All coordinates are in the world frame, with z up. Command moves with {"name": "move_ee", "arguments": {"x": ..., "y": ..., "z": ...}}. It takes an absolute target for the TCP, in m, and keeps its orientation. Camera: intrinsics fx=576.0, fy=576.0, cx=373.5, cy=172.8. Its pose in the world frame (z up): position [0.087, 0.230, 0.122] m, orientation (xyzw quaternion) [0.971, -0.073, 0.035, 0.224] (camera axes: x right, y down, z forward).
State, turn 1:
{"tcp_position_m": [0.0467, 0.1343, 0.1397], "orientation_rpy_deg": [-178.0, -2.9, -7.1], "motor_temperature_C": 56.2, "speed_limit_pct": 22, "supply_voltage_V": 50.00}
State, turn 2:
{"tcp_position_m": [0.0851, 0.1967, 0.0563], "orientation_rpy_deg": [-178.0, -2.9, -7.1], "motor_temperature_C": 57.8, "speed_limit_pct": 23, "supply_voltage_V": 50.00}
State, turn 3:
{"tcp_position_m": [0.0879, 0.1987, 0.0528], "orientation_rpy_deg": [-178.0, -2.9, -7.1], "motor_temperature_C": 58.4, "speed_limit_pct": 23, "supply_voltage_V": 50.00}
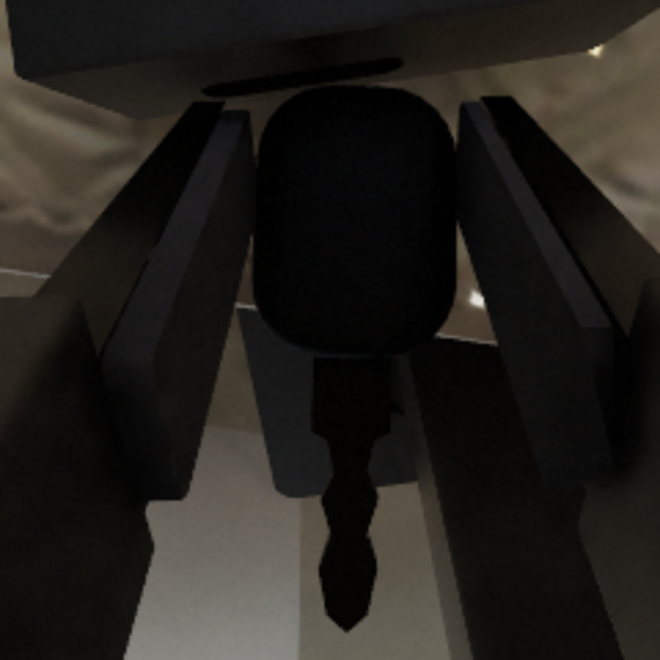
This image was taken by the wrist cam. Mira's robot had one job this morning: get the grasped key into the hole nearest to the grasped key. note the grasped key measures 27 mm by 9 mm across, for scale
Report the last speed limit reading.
23%
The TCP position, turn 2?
[0.0851, 0.1967, 0.0563]
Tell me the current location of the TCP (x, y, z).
[0.0879, 0.1987, 0.0528]
